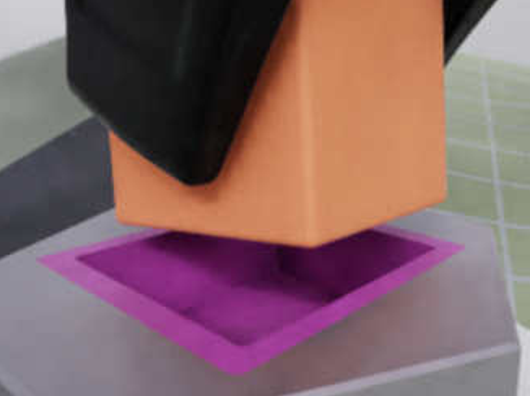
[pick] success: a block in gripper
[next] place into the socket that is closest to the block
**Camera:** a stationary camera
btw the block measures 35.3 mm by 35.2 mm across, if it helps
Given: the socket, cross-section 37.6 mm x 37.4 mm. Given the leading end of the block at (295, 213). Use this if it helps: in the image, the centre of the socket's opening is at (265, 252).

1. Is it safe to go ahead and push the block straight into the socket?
Not yet. Tilt the block's rear end 8 degrees closer to the camera, pivoting on its leading end. Roll it 6 degrees clockwise, as seen from its rear end. Move the block 4.5 mm left and 1.5 mm closer to the camera. Then push it straight in.
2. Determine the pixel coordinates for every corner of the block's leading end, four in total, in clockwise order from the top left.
(113, 226), (285, 192), (448, 202), (313, 251)
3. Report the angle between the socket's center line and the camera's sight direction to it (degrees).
69
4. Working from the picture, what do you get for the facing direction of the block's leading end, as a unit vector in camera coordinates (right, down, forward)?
[0.02, 0.99, 0.11]
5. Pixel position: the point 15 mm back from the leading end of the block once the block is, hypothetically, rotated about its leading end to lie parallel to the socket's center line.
(294, 114)
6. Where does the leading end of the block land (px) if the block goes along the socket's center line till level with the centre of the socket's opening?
(295, 247)
